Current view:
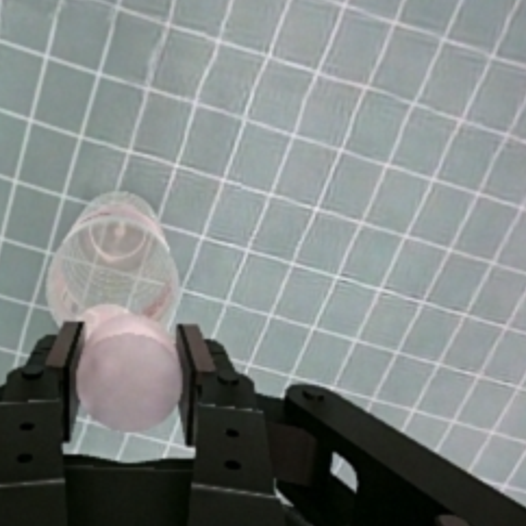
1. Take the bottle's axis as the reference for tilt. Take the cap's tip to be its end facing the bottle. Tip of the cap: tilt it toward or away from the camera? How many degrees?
Toward, 5.9°

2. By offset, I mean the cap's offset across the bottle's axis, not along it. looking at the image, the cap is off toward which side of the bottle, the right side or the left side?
the right side
